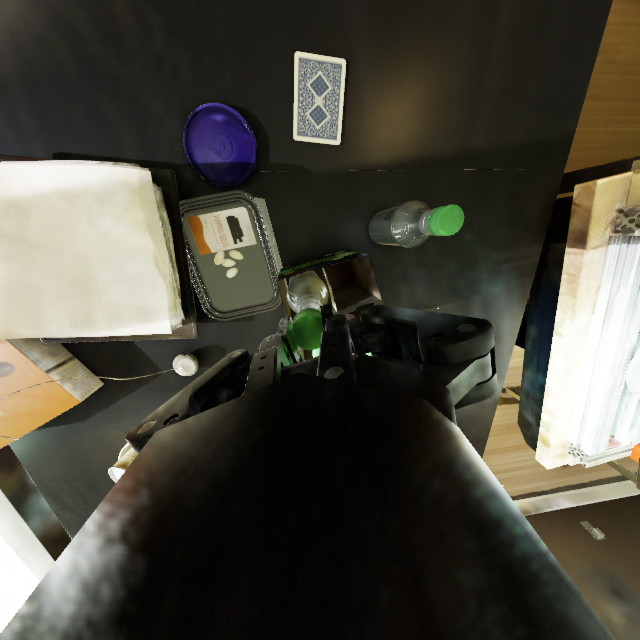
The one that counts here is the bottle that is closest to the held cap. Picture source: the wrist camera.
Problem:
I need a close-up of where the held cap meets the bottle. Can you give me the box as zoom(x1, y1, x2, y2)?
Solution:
zoom(250, 270, 350, 370)
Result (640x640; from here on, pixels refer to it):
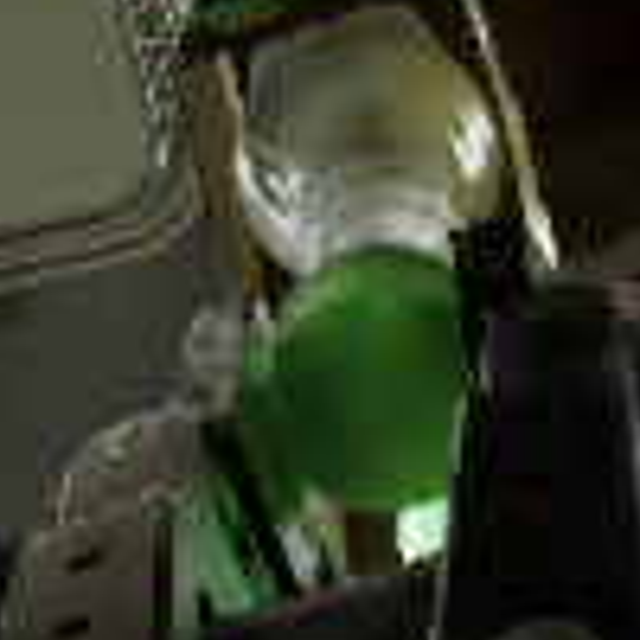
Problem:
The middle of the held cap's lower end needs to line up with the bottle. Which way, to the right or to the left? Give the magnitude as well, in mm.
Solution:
right, 4 mm
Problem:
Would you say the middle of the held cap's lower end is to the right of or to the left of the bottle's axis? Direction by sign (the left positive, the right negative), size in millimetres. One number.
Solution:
4
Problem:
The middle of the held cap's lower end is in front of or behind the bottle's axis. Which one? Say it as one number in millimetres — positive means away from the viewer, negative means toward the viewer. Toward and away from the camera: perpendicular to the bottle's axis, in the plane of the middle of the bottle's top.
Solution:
-8
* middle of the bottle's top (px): [398, 275]
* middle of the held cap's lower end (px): [384, 346]
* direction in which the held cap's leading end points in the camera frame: [-0.06, -0.35, 0.94]
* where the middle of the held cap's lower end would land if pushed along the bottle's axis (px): [360, 231]
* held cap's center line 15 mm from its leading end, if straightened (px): [394, 396]
